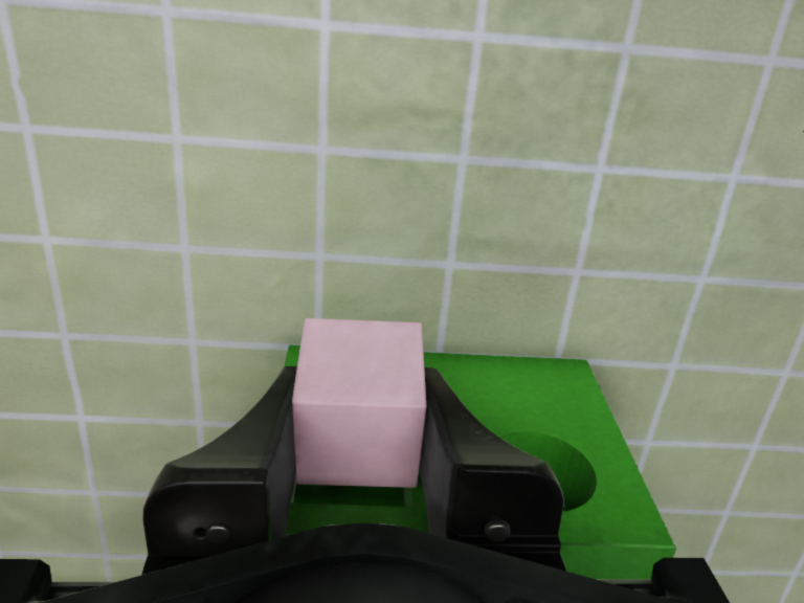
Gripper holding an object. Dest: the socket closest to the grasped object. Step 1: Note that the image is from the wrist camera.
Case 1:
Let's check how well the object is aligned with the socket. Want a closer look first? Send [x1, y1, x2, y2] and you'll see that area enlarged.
[250, 280, 530, 560]
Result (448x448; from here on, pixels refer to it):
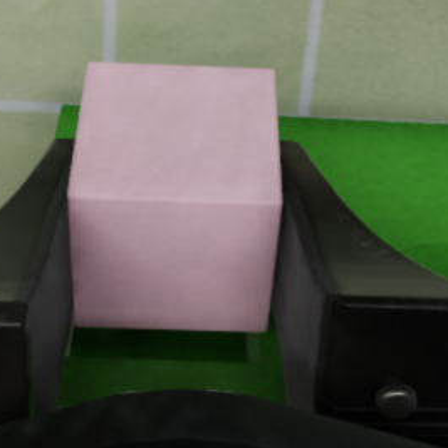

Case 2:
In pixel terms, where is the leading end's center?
(173, 257)

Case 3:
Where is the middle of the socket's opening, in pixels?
(163, 290)

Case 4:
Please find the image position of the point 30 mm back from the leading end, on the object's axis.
(177, 145)

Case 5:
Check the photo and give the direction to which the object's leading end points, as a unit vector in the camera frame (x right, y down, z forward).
[-0.06, 0.79, 0.61]

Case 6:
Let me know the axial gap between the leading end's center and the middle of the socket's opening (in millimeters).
4.9 mm

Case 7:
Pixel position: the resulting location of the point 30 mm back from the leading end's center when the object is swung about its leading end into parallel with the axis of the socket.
(182, 129)

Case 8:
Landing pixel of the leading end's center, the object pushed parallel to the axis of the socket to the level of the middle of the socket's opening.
(172, 277)

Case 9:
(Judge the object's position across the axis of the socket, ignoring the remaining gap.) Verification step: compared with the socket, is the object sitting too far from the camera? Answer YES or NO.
YES

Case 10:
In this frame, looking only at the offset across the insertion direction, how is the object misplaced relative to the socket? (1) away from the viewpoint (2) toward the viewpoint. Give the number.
1

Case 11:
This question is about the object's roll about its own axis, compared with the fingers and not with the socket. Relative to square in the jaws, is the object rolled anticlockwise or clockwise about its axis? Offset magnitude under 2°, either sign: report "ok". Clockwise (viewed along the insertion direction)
ok

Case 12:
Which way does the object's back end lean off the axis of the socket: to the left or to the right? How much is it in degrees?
Left, 1.2°

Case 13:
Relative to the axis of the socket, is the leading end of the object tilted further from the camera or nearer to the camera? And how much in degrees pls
Further, 9.0°

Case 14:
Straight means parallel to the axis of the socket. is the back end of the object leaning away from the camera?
no
